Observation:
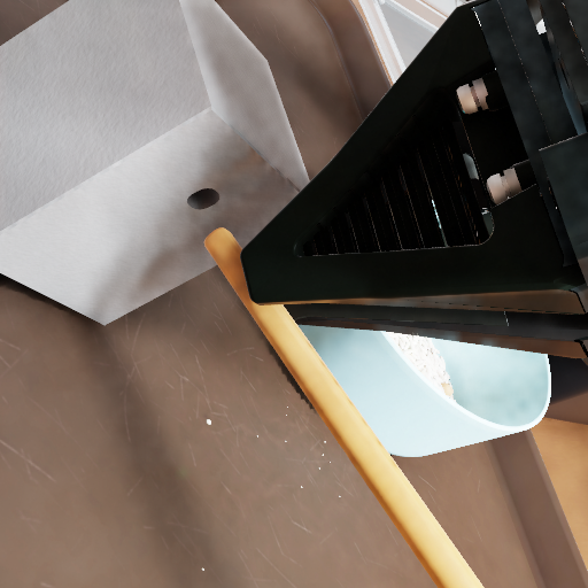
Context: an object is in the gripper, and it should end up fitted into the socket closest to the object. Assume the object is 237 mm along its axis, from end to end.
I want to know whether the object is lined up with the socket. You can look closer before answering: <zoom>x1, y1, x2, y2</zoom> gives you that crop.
<zoom>170, 160, 310, 300</zoom>
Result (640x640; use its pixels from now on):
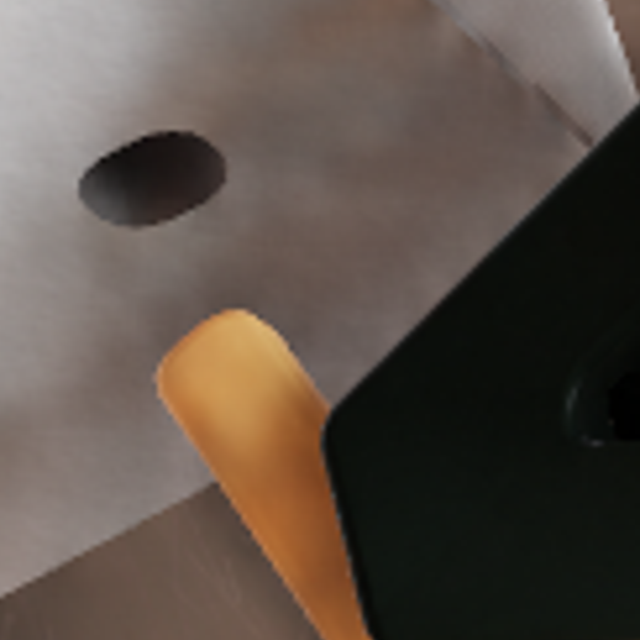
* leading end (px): (208, 350)
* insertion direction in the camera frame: [-0.27, -0.83, 0.48]

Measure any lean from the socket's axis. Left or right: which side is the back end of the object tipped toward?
Right

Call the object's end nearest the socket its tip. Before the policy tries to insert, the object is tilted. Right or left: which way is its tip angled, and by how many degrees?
Left, 16 degrees
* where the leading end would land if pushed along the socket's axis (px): (159, 177)
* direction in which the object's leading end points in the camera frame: [-0.52, -0.72, 0.46]
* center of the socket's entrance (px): (153, 180)

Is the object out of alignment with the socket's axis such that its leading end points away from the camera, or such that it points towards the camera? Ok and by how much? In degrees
1° away

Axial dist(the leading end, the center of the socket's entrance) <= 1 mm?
no
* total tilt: 16°
